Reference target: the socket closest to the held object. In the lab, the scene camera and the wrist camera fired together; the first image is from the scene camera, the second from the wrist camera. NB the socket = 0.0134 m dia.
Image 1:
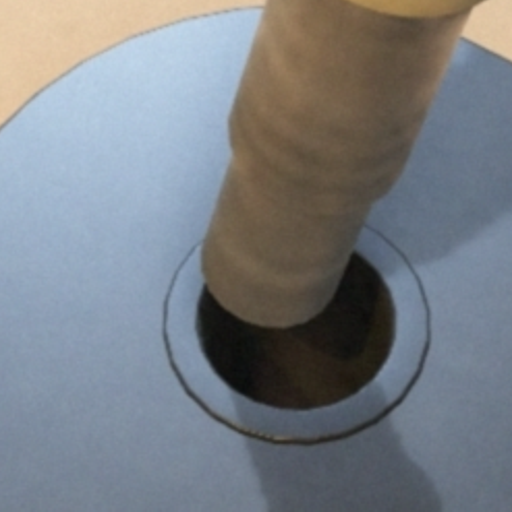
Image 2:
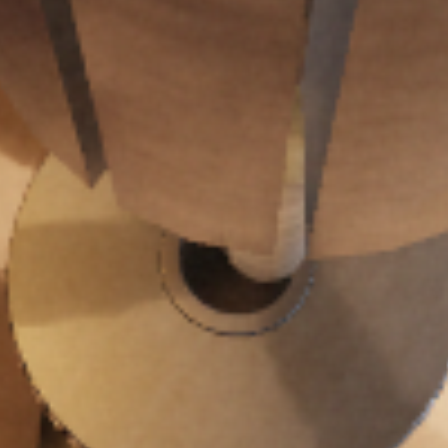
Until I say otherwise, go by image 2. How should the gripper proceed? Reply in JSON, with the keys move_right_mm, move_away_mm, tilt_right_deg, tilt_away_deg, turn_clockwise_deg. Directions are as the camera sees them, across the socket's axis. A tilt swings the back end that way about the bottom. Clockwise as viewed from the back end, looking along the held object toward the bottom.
{"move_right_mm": -3.2, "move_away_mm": -1.8, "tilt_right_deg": 1, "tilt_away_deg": 11, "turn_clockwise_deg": 0}
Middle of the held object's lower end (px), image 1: [267, 271]
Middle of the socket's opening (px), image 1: [295, 320]
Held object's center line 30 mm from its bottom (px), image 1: [350, 47]
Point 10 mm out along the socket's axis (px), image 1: [295, 252]
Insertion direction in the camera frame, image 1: [0.10, 0.58, 0.81]
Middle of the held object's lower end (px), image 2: [265, 240]
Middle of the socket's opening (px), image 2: [237, 257]
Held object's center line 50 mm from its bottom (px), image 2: [281, 84]
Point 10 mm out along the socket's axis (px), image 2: [241, 218]
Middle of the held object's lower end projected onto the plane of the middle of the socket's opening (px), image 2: [264, 247]
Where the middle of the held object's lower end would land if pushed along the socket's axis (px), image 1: [267, 282]
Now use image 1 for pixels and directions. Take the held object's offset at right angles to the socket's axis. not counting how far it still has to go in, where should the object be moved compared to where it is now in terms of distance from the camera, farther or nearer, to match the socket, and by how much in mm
nearer, 3.1 mm
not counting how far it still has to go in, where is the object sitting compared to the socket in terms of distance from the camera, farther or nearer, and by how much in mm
farther, 3.1 mm
